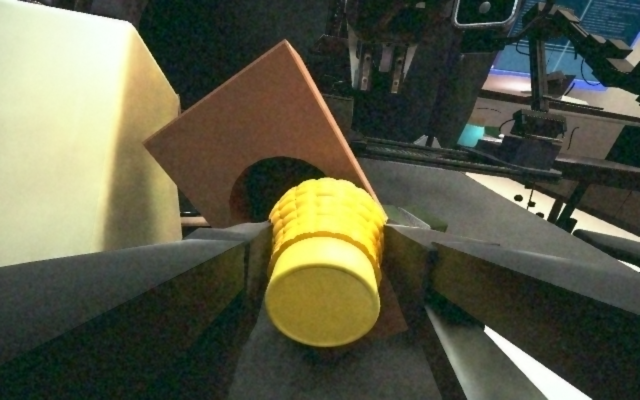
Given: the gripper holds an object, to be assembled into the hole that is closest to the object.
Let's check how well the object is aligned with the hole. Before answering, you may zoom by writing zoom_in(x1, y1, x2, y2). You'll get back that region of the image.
zoom_in(160, 30, 530, 400)
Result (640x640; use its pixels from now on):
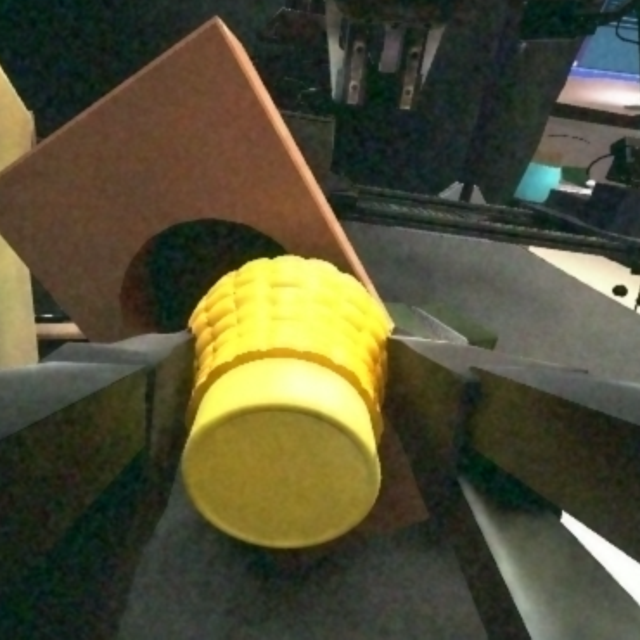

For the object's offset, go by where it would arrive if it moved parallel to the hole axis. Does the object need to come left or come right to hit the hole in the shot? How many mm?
Left, 16.0 mm
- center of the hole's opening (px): (216, 313)
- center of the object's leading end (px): (288, 342)
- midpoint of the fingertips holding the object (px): (285, 346)
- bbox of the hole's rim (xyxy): [121, 218, 311, 394]
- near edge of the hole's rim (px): (231, 220)
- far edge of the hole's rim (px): (203, 392)
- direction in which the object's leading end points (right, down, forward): [0.06, -0.40, 0.91]
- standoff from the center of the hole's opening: 5.2 mm
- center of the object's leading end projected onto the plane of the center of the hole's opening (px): (289, 330)
